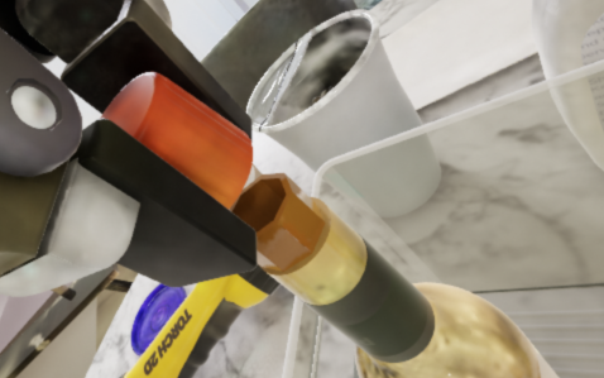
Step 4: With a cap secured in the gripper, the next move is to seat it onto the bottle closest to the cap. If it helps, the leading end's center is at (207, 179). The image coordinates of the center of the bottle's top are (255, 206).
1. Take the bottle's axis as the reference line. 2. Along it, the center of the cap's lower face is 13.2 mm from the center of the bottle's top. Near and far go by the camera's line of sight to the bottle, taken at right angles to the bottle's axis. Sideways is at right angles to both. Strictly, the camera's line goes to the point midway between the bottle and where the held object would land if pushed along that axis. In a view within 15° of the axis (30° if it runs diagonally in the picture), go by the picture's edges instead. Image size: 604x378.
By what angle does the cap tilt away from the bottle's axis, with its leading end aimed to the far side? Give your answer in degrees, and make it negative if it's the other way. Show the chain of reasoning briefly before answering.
Leading end at (207, 179)
20 mm back along its center line: (126, 123)
If it were straight, that would be at (129, 113)
The difference has a component of 2.9 px to the near side
At about 1.02 px/mm, that's 2.9 / 1.02 = 2.8 mm
Its back end leans asin(2.8 / 20) = 8° that way, so its leading end points to the far side
Answer: 8
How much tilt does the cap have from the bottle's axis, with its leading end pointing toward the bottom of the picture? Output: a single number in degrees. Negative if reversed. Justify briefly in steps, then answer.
Leading end at (207, 179)
20 mm back along its center line: (126, 123)
If it were straight, that would be at (129, 113)
The difference has a component of 8.3 px toward the bottom of the picture
At about 5.78 px/mm, that's 8.3 / 5.78 = 1.4 mm
Its back end leans asin(1.4 / 20) = 4° that way, so its leading end points toward the top of the picture
Answer: -4
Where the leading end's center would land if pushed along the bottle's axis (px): (251, 216)
